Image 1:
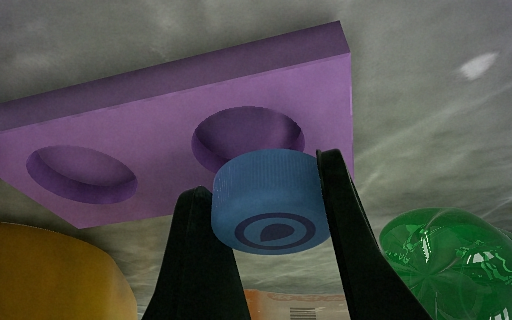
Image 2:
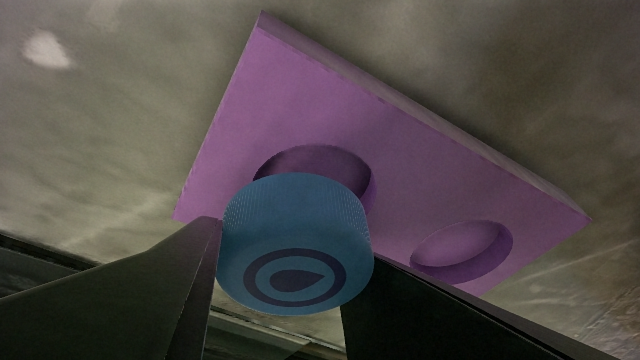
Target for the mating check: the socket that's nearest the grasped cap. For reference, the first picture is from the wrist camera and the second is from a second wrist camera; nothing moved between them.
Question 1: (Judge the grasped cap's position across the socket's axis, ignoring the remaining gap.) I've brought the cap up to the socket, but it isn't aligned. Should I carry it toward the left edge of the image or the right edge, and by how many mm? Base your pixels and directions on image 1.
The left edge, 6.6 mm
